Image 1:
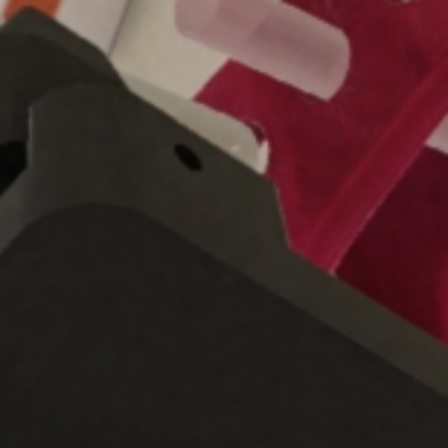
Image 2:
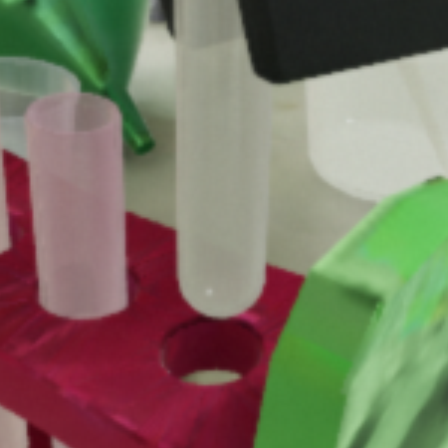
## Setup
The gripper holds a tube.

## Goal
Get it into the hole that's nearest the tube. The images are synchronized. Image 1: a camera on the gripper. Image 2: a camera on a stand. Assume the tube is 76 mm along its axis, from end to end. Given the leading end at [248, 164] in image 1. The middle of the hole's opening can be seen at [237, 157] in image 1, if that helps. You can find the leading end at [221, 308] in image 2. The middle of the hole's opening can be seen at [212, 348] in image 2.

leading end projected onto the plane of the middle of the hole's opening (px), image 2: [221, 322]
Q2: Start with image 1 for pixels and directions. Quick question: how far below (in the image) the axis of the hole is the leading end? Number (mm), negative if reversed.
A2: 0.3
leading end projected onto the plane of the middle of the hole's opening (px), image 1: [259, 168]
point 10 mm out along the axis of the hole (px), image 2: [213, 288]
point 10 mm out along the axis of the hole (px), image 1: [192, 139]
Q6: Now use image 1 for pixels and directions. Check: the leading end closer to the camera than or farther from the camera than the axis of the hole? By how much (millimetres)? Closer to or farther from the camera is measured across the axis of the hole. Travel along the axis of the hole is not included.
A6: 5.7 mm closer
